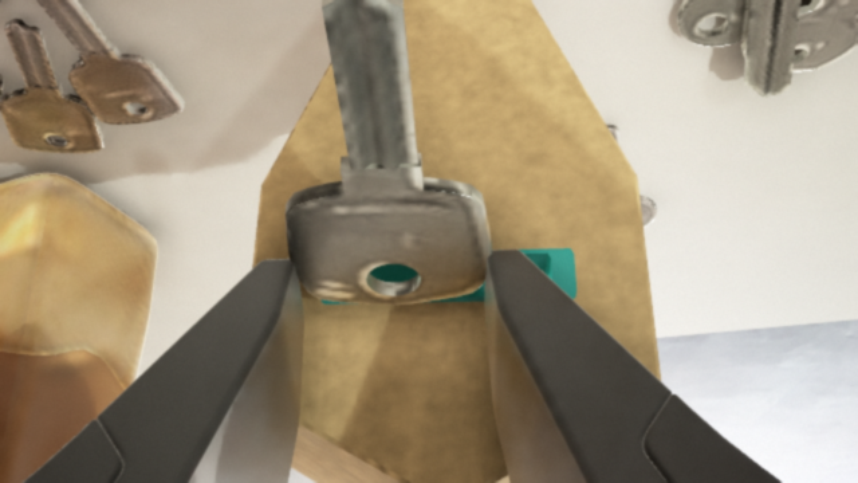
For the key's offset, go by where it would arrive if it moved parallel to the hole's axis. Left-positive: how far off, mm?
6.8 mm
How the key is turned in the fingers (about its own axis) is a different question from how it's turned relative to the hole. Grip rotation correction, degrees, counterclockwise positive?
+2°
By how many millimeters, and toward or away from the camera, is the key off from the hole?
5.9 mm toward the camera.
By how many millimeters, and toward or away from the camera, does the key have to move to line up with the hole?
5.9 mm away from the camera.
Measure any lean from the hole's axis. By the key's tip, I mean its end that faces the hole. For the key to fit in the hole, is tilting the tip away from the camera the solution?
Yes
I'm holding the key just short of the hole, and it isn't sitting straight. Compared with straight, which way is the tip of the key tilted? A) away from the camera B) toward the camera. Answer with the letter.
B
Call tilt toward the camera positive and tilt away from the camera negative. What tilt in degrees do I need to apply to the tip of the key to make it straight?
-9°
